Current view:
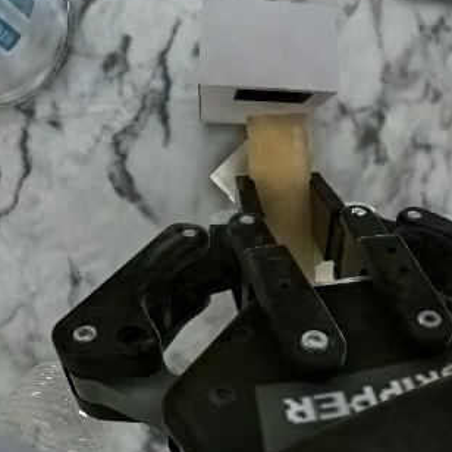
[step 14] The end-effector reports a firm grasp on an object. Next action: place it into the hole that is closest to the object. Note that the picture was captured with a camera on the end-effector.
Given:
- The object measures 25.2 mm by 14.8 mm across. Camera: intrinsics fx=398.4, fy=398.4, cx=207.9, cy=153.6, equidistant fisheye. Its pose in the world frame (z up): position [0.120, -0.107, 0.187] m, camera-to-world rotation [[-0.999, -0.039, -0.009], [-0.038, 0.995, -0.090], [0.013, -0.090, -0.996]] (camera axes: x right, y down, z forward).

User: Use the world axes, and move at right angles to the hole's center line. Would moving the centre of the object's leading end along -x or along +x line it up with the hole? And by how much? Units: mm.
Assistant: +x, 3.0 mm
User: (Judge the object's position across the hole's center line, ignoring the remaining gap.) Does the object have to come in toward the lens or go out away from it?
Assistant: in
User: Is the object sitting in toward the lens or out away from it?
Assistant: out
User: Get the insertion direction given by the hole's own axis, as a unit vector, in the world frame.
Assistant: [0.00, -1.00, 0.00]
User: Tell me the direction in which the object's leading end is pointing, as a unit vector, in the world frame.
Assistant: [0.08, -1.00, -0.02]
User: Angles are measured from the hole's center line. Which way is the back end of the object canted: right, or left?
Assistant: It's canted right.
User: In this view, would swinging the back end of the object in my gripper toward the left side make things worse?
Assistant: No
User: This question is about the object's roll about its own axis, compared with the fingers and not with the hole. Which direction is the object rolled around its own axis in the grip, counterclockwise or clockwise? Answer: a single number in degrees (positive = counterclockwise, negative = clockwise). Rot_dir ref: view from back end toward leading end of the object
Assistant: 10
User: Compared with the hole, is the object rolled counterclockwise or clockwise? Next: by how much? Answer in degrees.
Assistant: Counterclockwise, 9°
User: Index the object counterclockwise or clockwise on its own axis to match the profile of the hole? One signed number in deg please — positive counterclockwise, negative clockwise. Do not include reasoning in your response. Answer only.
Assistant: -9
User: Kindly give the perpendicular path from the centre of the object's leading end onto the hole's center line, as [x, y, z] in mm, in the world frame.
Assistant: [3.0, 0.0, 7.3]
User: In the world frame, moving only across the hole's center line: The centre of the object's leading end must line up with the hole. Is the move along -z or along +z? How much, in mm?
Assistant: +z, 7.3 mm
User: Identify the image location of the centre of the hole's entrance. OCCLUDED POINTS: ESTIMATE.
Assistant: [272, 96]
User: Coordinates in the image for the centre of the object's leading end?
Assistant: [275, 117]
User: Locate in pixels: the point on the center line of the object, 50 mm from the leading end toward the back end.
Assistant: [282, 235]
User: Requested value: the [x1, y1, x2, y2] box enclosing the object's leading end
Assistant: [245, 112, 306, 122]
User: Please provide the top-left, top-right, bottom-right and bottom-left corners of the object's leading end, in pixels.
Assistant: [245, 116], [306, 112], [303, 119], [247, 122]
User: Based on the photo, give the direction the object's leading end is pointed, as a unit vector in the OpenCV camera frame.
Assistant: [-0.04, -0.99, 0.11]
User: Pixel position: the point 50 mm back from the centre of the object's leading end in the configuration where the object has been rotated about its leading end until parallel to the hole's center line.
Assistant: [272, 235]
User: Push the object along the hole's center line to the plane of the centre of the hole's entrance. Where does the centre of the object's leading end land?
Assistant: [276, 100]
